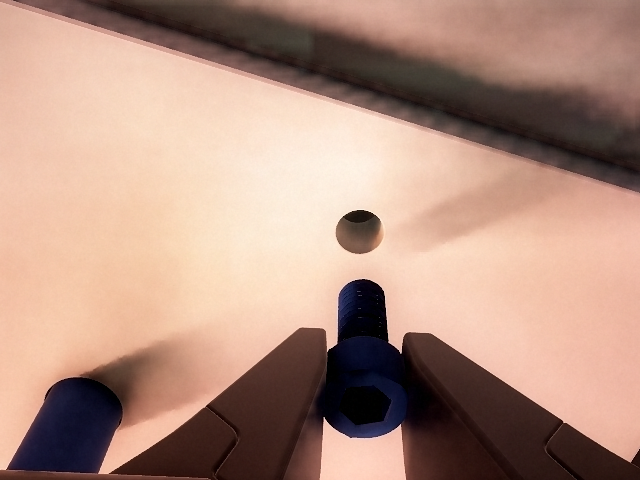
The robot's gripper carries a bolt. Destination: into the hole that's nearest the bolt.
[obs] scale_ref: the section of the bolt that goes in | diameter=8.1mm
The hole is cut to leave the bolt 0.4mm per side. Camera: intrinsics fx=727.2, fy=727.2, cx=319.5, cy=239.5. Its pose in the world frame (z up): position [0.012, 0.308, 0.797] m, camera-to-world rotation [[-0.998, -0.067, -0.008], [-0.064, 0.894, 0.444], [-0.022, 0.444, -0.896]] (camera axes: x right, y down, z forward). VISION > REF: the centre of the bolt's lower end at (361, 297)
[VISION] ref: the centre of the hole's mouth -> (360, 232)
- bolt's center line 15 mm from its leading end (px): (363, 348)
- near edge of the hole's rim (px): (358, 210)
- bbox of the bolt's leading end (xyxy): [338, 277, 384, 316]
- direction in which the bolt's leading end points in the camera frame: [0.03, -0.46, 0.89]
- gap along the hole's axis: 14.6 mm
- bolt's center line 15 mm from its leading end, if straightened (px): (364, 346)
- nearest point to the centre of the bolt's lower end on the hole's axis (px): (362, 269)
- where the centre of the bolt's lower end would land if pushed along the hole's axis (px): (359, 257)
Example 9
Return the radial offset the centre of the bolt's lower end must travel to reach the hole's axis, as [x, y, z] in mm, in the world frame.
[0.4, -5.4, 0.0]
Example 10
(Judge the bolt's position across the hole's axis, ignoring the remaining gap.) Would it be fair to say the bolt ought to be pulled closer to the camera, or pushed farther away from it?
pulled
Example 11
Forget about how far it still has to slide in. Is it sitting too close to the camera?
No
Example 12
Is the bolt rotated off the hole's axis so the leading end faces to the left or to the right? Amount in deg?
1° right
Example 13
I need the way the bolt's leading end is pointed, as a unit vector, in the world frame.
[-0.01, -0.02, -1.00]
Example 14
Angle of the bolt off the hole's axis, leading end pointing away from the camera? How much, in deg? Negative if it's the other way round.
-1
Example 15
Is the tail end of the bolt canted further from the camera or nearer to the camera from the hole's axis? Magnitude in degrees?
1° further
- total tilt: 1°
